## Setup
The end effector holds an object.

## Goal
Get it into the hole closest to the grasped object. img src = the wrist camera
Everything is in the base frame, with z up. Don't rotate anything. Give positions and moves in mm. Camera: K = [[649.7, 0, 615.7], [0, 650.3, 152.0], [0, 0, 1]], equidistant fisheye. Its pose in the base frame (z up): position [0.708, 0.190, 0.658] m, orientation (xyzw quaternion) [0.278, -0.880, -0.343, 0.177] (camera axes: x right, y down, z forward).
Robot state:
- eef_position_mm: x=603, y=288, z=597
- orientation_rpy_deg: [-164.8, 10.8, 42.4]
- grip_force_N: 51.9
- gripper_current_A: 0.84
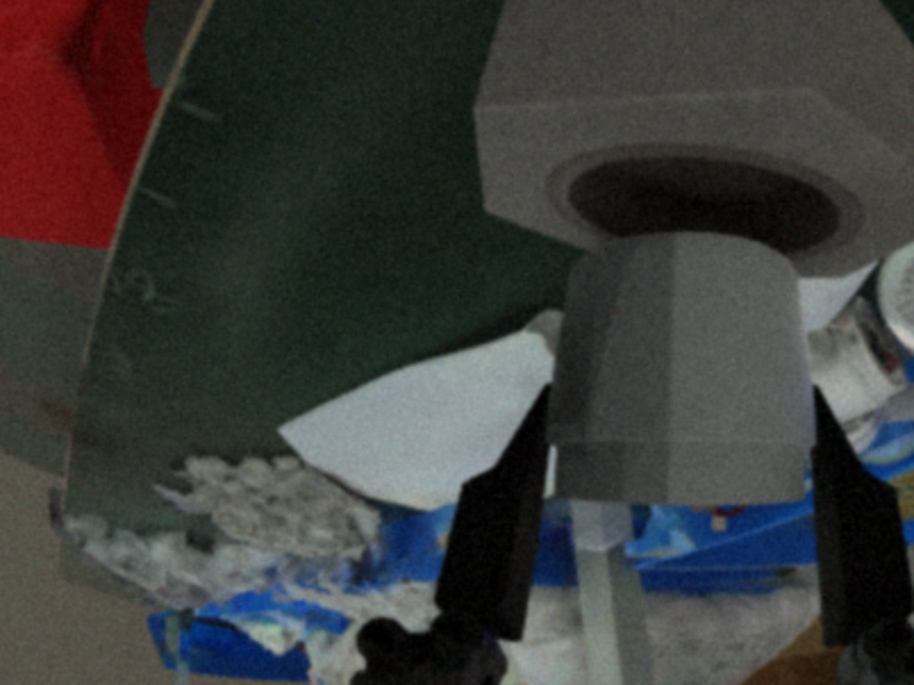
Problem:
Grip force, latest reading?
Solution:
51.9 N
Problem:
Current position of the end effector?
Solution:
x=603, y=288, z=597
